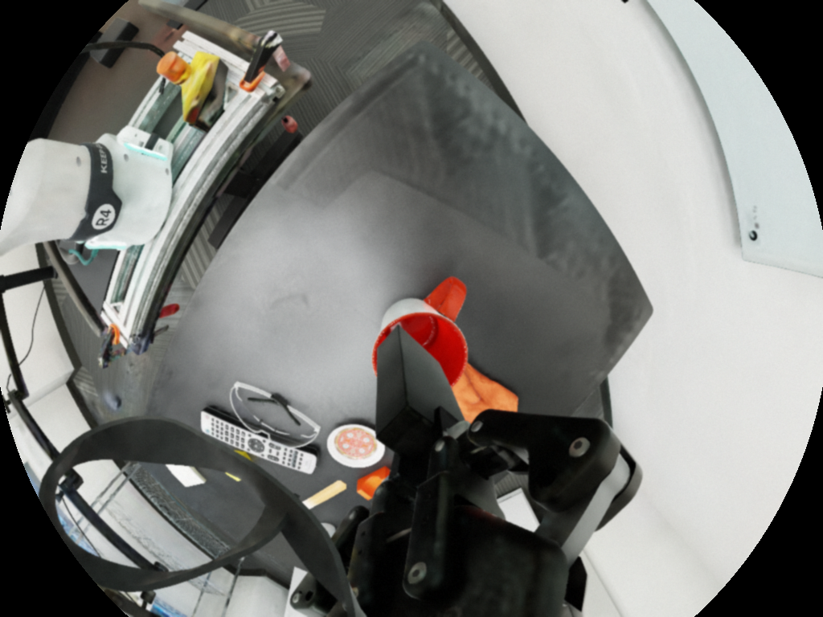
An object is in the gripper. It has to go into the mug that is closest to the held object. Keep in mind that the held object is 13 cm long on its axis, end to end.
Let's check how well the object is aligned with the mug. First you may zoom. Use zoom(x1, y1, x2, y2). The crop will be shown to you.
zoom(280, 250, 540, 510)
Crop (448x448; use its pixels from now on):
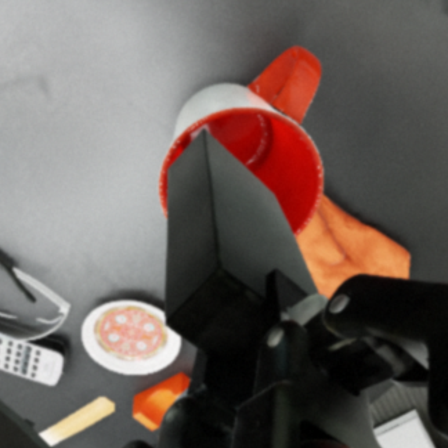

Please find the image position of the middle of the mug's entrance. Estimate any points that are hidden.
(242,189)

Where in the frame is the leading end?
(221,180)

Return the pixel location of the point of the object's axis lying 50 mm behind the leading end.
(231,223)

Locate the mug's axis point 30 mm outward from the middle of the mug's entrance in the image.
(250,213)

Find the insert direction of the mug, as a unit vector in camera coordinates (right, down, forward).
[-0.09, -0.22, 0.97]

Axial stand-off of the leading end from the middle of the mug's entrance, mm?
3.1 mm

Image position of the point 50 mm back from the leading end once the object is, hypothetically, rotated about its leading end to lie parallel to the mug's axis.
(230,223)

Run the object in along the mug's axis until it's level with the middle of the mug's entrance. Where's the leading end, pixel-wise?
(221,178)

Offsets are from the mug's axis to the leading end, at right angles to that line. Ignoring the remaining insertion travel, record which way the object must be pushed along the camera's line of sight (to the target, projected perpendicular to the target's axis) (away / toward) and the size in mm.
Away, 9.1 mm

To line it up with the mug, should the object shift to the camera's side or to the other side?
the other side

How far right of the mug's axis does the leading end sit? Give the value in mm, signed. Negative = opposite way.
-9.7

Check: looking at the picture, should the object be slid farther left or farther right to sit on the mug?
Farther right

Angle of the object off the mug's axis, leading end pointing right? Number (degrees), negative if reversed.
-0.3

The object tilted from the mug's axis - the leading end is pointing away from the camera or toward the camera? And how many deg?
Toward, 0.3°

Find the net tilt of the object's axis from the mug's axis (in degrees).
0.5°
